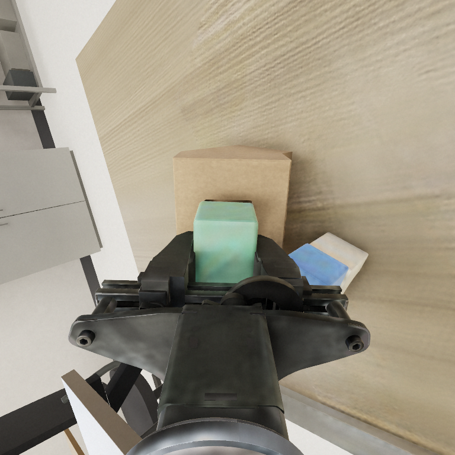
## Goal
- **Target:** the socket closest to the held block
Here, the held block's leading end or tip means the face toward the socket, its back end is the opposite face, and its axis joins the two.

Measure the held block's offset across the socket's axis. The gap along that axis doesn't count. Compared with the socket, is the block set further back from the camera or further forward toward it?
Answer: Further forward
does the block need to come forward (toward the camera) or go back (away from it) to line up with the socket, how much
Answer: back, 4 mm
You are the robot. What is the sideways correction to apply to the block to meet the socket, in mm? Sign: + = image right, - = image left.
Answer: +2 mm
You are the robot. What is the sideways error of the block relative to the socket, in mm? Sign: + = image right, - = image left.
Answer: -2 mm
